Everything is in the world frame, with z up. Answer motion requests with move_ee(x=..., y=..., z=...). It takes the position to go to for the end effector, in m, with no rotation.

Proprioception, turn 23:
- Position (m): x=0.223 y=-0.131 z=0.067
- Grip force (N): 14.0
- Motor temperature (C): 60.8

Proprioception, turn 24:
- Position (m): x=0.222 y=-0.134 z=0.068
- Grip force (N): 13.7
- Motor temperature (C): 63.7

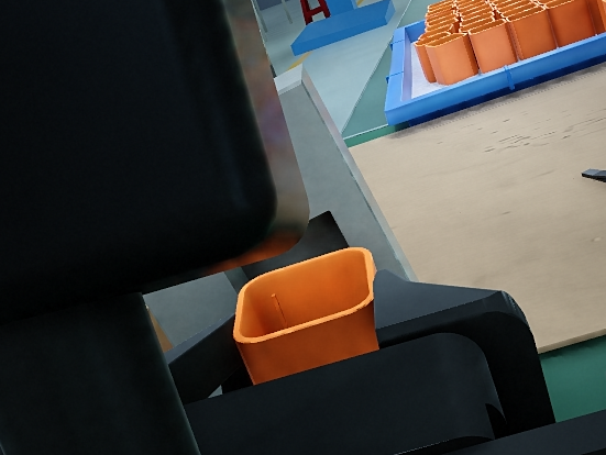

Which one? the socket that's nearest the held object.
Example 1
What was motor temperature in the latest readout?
63.7 C

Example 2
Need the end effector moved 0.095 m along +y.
move_ee(x=0.222, y=-0.039, z=0.068)
